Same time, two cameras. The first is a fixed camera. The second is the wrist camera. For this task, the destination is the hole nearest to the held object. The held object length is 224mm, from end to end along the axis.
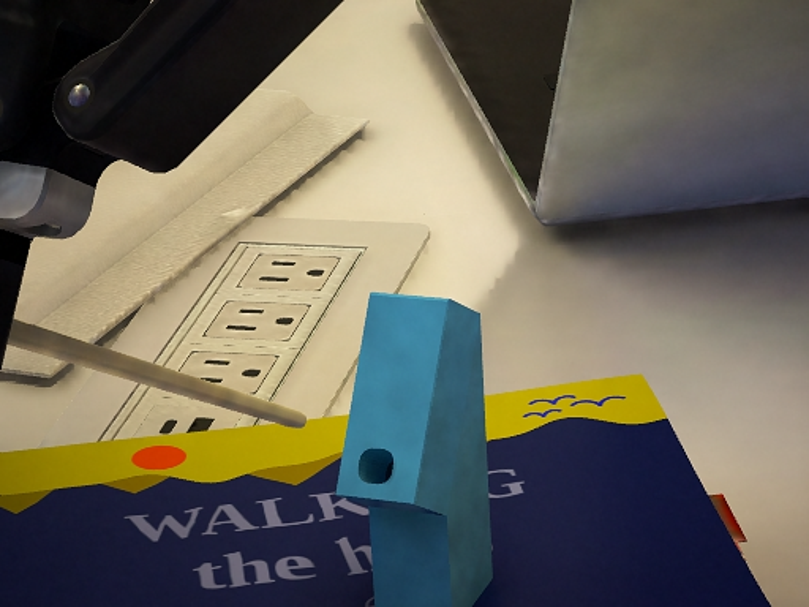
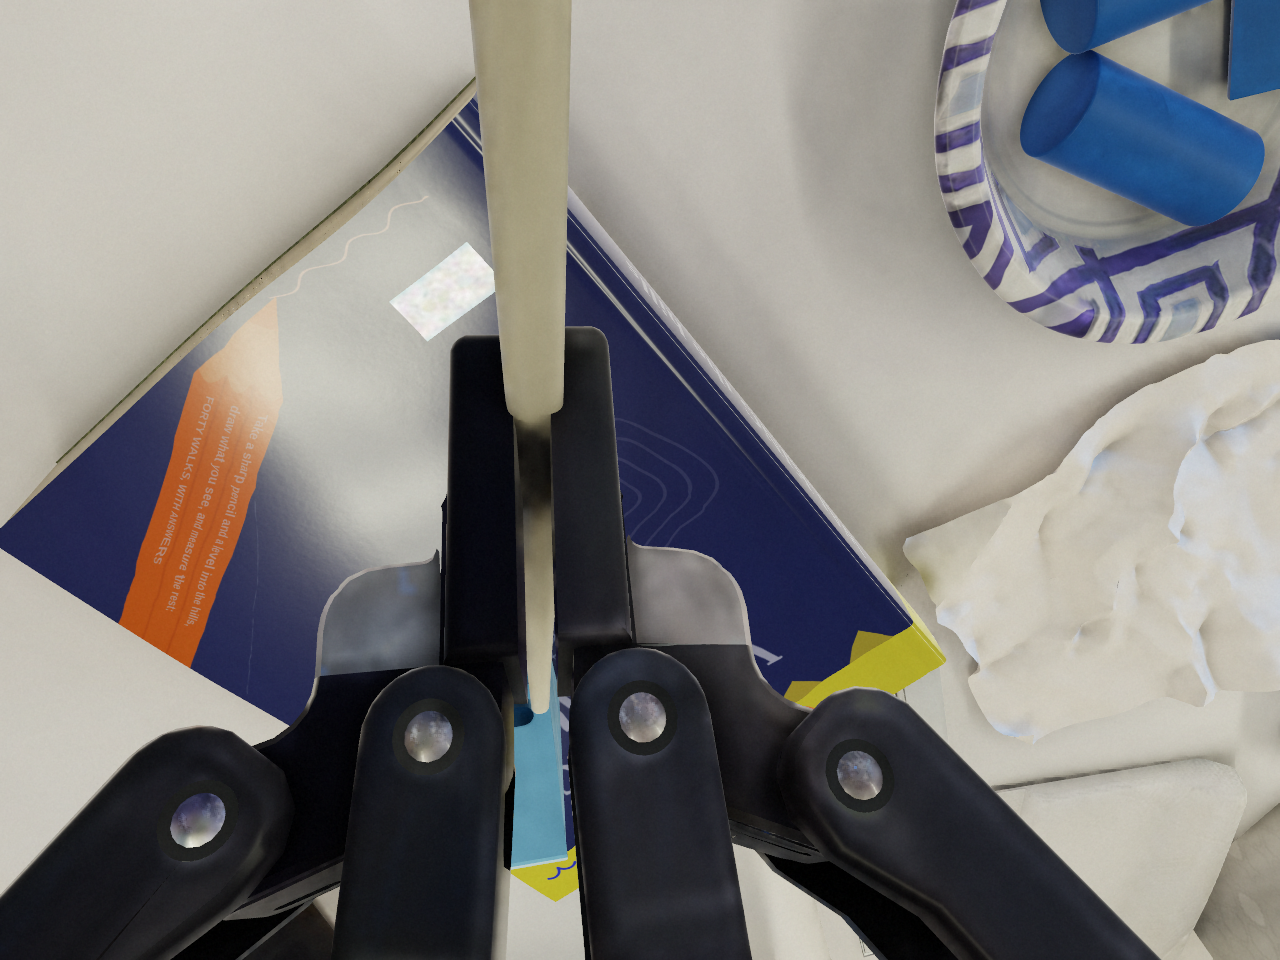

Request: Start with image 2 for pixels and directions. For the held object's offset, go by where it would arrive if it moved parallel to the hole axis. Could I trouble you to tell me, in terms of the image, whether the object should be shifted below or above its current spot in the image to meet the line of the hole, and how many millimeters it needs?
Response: Above, 4 mm
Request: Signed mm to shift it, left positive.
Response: 7 mm
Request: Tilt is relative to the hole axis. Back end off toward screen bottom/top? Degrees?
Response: Toward screen top, 2°
